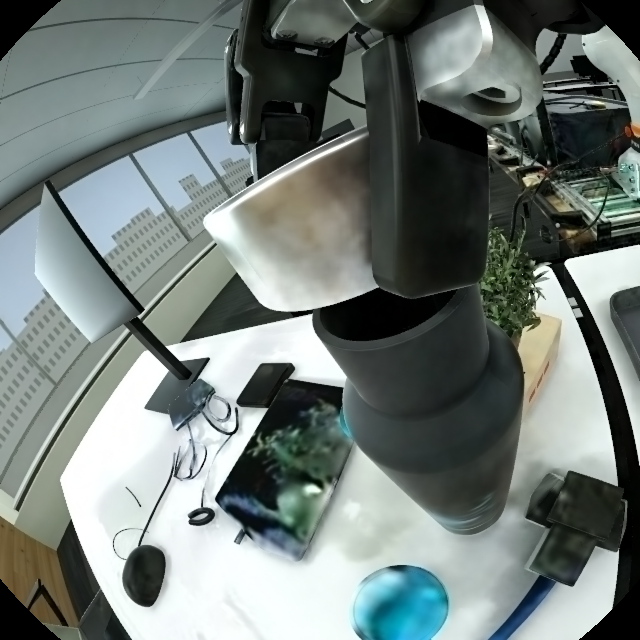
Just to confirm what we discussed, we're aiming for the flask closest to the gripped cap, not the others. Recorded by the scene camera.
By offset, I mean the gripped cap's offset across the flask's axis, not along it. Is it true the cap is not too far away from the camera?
Yes

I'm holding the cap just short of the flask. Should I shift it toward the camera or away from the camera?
I should shift it away from the camera.

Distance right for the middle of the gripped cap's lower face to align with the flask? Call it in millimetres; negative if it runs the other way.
2.3
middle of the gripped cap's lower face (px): (354, 236)
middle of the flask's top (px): (387, 283)
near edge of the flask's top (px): (413, 338)
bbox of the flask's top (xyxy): [311, 237, 474, 350]
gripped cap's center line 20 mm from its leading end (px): (315, 164)
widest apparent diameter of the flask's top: 174 px
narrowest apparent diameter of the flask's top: 95 px
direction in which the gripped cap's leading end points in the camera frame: [0.47, 0.72, 0.51]
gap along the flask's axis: 16.7 mm
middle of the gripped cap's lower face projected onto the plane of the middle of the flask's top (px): (380, 288)
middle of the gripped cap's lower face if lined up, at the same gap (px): (362, 231)
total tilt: 1°
